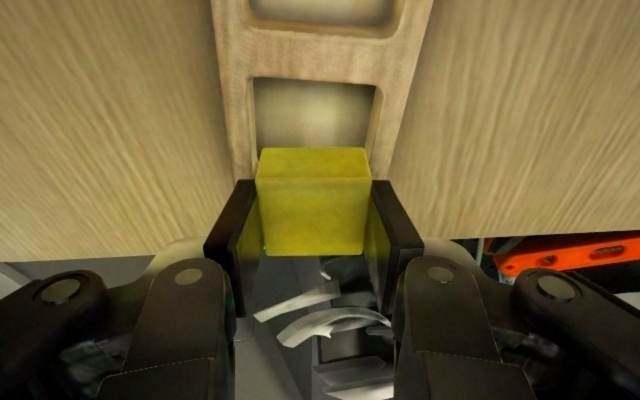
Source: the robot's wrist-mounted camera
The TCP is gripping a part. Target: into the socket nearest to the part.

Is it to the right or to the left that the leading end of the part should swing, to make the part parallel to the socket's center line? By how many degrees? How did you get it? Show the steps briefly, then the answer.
Leading end at (313, 186)
10 mm back along its center line: (313, 205)
If it were straight, that would be at (313, 207)
The difference has a component of 0.1 px to the right
At about 3.23 px/mm, that's 0.1 / 3.23 = 0.0 mm
Its back end leans asin(0.0 / 10) = 0° that way
Answer: 0°
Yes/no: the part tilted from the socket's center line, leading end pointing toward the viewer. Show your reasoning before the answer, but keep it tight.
Leading end at (313, 186)
10 mm back along its center line: (313, 205)
If it were straight, that would be at (313, 207)
The difference has a component of 1.1 px toward the viewer
At about 2.36 px/mm, that's 1.1 / 2.36 = 0.5 mm
Its back end leans asin(0.5 / 10) = 3° that way, so its leading end points away from the viewer
Answer: no
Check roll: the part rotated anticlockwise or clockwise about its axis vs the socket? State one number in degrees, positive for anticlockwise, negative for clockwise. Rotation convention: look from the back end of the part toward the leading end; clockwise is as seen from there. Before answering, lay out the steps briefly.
Across its leading end, its midline runs from (266, 186) to (360, 186)
Matched to the socket, that would run from (266, 183) to (359, 189)
So it's rolled about 4° anticlockwise
Answer: 4
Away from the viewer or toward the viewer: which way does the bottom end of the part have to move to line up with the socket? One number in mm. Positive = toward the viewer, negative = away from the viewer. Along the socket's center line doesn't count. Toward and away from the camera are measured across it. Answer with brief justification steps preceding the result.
Leading end at (313, 186), socket at (312, 140)
Gap along the axis ≈ 6.2 mm
Pushed straight in, it lands at (313, 175)
Its miss has a component of 34.7 px away from the viewer
Scale that way ≈ 2.49 px/mm
Offset = 34.7 / 2.49 = 13.9 mm
Answer: 13.9
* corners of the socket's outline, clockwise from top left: (245, 74), (387, 86), (363, 190), (252, 184)
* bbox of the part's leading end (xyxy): [261, 145, 364, 220]
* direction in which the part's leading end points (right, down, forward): [-0.02, -0.63, 0.78]
